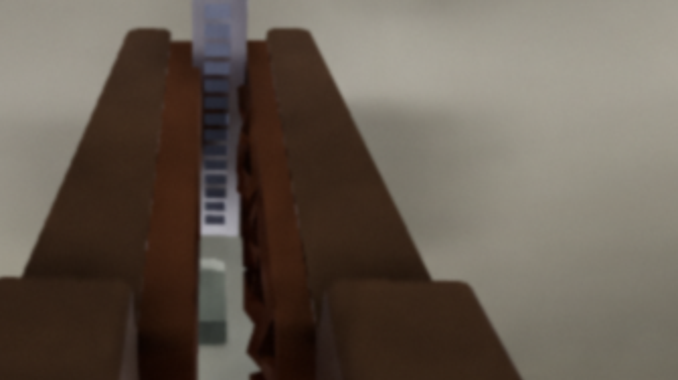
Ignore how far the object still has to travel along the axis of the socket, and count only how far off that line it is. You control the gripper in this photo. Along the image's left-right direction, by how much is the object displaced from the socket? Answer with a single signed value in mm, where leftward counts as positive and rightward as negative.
-5.5 mm
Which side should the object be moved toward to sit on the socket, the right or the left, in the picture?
left
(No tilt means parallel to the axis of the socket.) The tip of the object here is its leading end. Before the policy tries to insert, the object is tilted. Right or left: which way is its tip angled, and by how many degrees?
Left, 9 degrees
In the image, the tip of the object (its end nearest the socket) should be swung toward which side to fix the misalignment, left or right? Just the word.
right
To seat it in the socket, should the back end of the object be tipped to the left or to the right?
left
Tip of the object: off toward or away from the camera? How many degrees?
Toward, 7°
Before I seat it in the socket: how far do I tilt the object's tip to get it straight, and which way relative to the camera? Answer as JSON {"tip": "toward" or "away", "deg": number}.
{"tip": "away", "deg": 7}
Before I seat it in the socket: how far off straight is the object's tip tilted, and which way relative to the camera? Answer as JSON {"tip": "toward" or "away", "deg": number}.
{"tip": "toward", "deg": 7}
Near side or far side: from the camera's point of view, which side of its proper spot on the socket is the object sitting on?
Far side
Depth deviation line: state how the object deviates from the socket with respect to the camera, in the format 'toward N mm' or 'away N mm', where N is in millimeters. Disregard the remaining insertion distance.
away 0.8 mm
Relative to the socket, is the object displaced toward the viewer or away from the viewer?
Away from the viewer
